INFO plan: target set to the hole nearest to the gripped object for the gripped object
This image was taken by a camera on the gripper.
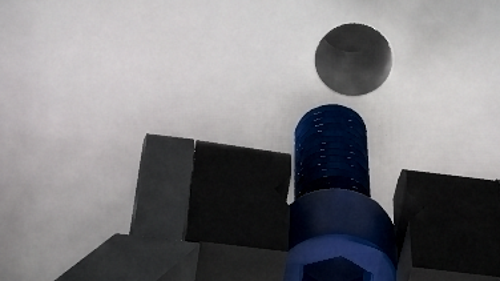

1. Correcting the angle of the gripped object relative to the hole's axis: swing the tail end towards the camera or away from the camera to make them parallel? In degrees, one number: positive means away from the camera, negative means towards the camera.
-8
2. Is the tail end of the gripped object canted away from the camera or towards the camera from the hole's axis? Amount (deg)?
away, 8°
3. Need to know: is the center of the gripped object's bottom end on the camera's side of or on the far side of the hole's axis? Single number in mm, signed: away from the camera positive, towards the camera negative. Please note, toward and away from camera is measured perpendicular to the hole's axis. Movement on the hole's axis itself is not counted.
4.0
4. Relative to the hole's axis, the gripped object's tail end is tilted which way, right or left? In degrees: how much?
right, 1°
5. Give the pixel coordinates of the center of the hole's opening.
[353, 60]
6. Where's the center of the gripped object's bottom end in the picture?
[330, 132]
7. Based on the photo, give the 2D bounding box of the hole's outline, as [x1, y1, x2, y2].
[316, 24, 391, 95]
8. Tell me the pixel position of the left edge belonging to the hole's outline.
[315, 60]
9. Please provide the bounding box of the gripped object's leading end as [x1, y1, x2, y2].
[294, 101, 366, 162]
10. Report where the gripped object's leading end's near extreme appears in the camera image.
[330, 100]
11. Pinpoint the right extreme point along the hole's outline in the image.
[392, 59]
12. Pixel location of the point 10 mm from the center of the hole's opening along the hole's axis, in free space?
[354, 93]
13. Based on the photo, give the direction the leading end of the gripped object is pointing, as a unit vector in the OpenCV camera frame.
[-0.05, -0.54, 0.84]
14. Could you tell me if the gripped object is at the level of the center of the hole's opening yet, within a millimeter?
no
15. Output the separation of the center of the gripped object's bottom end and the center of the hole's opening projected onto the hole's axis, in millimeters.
11.6 mm
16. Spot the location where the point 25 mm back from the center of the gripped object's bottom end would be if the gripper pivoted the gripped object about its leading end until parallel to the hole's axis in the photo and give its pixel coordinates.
[329, 237]
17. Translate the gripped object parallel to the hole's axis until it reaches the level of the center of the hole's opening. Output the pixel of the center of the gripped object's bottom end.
[331, 91]
